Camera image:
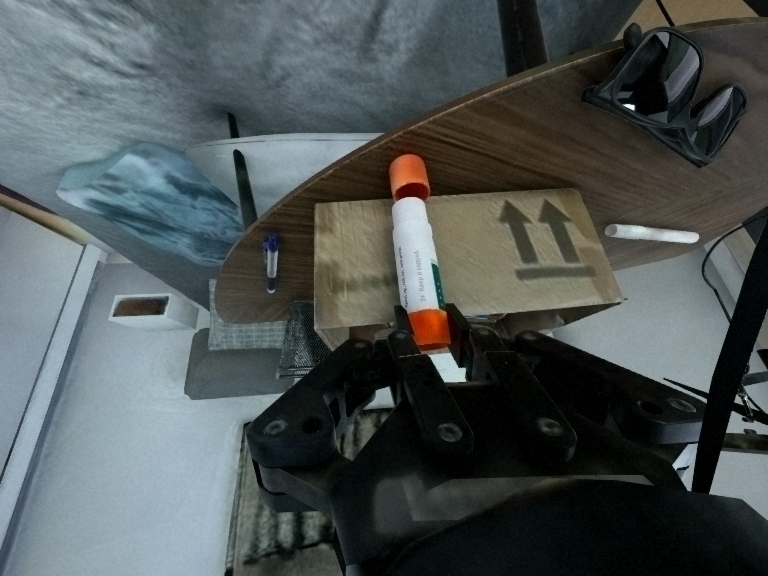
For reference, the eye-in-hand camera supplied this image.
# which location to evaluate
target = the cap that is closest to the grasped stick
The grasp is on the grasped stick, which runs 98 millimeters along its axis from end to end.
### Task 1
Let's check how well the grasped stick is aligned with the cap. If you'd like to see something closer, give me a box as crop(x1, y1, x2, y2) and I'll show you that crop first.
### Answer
crop(300, 140, 510, 350)
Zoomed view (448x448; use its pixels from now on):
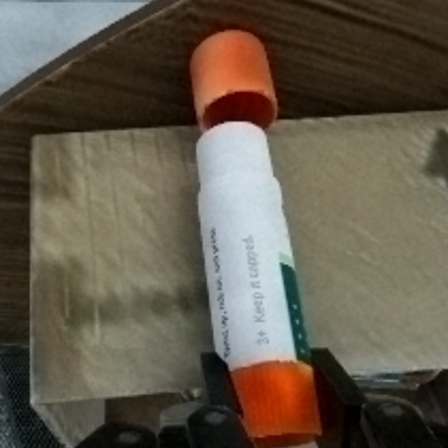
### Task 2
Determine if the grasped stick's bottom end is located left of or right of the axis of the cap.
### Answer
Left
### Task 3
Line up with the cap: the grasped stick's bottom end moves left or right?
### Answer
Right
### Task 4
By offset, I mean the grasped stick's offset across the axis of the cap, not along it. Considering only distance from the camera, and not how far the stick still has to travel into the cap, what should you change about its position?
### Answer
Move it closer to the camera
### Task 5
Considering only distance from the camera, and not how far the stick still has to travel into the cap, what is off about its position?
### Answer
It is too far from the camera
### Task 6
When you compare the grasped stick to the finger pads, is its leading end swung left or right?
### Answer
Left
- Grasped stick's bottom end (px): (231, 145)
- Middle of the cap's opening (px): (237, 117)
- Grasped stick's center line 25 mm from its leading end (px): (240, 209)
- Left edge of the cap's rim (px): (201, 125)
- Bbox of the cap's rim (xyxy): [201, 91, 274, 141]
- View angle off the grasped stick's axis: 52.3°
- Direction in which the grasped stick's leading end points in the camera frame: [-0.09, -0.92, 0.38]
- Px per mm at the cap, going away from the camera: 2.0
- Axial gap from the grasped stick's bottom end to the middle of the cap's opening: 6.2 mm
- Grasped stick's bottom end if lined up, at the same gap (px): (240, 133)
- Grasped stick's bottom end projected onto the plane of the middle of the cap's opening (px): (228, 130)
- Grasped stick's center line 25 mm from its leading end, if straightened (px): (242, 210)
